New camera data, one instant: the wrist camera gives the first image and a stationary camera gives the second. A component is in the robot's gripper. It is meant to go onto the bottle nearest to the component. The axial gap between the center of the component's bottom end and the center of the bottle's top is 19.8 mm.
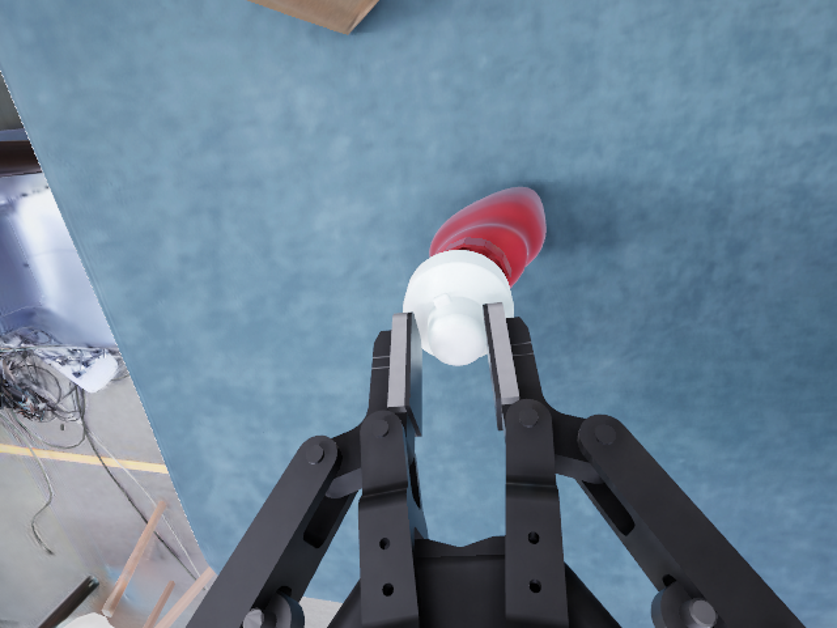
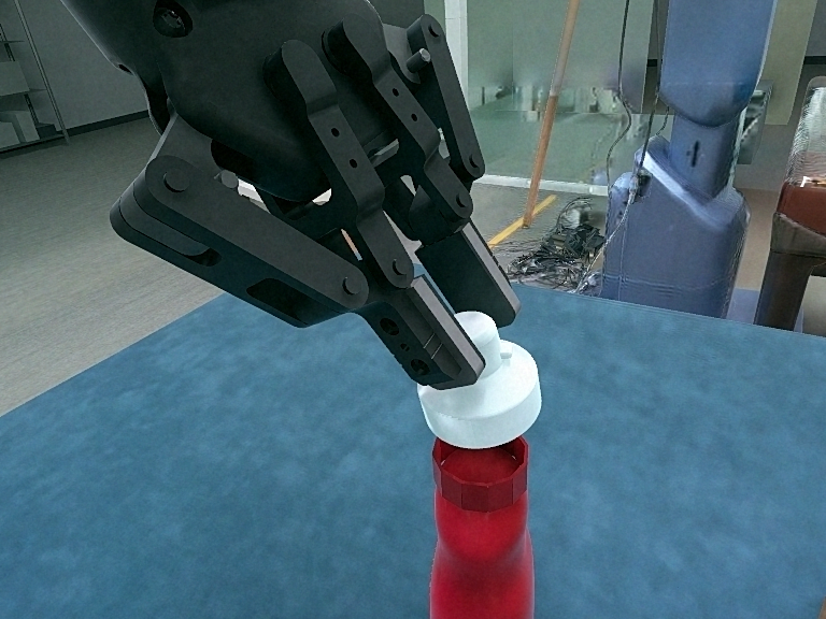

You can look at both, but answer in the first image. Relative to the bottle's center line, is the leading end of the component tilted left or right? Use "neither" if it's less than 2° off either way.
Left
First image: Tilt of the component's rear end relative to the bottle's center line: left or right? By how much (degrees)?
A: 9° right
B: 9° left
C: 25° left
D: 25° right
A
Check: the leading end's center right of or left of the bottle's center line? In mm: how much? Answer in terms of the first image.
1.9 mm left
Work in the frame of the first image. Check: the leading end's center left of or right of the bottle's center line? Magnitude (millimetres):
1.9 mm left
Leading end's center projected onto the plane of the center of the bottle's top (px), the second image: (483, 446)
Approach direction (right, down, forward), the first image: [0.23, -0.39, 0.89]
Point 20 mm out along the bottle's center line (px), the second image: (478, 407)
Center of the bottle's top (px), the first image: (469, 283)
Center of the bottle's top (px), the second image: (480, 449)
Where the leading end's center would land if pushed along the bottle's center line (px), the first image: (464, 282)
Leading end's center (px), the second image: (482, 405)
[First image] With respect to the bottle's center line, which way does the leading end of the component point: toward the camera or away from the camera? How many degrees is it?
1° toward
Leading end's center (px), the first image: (458, 298)
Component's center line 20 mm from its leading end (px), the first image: (457, 322)
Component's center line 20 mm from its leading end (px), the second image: (472, 362)
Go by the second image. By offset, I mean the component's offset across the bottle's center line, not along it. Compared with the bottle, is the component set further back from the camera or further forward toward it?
Further back
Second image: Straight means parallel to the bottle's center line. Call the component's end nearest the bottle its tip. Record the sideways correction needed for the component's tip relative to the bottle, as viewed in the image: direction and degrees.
Left, 8°
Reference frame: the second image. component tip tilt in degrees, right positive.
8
